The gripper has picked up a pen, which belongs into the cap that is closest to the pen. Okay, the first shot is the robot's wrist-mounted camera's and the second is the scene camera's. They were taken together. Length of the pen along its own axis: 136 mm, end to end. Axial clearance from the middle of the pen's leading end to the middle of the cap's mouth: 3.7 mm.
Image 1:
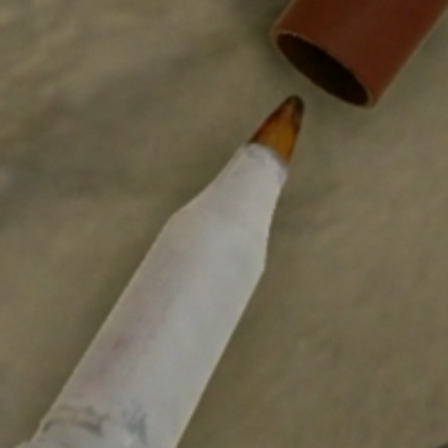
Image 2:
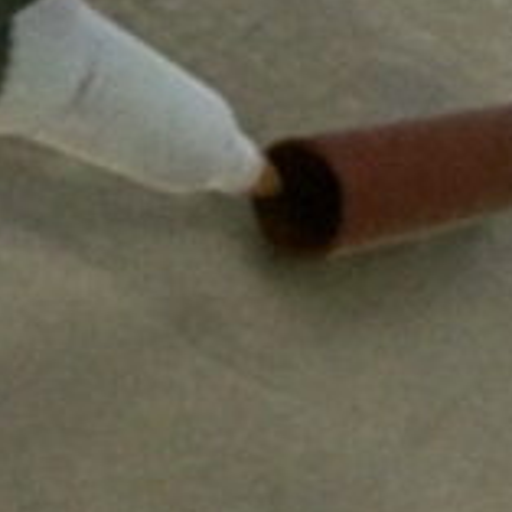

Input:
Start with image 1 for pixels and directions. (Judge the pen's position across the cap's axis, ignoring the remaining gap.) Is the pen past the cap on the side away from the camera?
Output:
No
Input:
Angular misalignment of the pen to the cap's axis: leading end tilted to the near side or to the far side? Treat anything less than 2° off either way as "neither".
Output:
Far side
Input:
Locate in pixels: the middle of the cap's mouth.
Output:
(322, 69)
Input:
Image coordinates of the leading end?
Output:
(297, 99)
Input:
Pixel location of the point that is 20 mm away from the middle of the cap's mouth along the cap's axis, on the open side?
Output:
(175, 265)
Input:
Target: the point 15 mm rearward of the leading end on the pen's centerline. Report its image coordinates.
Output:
(220, 237)
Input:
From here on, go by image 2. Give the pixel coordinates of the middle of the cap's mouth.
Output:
(298, 200)
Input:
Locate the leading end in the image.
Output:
(274, 186)
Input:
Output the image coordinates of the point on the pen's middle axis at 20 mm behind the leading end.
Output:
(155, 123)
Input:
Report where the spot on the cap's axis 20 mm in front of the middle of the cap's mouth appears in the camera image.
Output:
(125, 235)
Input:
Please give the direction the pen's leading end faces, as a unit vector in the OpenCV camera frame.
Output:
[0.21, 0.09, 0.97]
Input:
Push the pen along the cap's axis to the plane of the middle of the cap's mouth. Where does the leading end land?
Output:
(302, 181)
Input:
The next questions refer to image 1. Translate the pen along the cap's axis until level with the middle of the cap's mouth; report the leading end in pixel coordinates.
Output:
(324, 63)
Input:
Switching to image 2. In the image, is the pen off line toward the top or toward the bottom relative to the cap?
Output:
Toward the top
